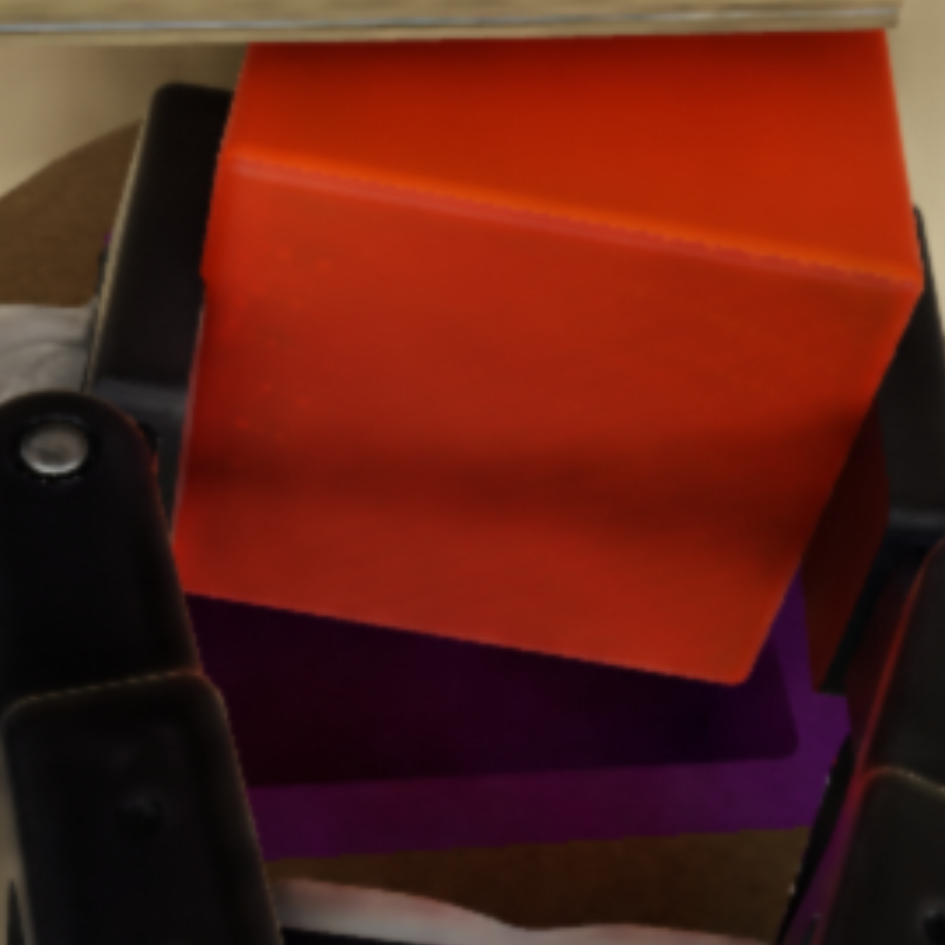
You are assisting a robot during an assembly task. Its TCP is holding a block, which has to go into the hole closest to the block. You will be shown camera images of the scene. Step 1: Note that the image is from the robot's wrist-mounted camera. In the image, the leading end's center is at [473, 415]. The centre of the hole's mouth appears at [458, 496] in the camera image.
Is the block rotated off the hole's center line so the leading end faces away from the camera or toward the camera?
toward

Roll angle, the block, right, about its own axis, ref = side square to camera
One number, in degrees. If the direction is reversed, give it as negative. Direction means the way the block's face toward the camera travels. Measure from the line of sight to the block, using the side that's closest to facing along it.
+7

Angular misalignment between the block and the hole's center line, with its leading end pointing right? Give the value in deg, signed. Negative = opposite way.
-2

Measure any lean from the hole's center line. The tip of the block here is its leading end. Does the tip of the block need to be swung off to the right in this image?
Yes.

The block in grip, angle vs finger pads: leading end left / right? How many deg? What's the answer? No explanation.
1° left

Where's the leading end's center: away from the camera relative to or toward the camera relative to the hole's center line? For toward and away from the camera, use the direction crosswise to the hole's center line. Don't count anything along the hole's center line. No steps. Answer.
away

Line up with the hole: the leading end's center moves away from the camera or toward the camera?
toward

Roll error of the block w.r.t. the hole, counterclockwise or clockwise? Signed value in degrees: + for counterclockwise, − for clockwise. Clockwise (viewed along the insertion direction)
-12

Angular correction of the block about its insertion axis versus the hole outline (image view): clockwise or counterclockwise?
counterclockwise

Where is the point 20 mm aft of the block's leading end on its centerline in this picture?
[514, 265]

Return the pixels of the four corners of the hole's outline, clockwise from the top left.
[162, 272], [680, 269], [803, 757], [171, 791]

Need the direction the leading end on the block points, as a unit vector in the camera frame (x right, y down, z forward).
[-0.19, 0.78, 0.60]

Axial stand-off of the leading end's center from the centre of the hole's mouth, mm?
5.5 mm

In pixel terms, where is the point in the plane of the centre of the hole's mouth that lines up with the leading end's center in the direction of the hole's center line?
[465, 450]
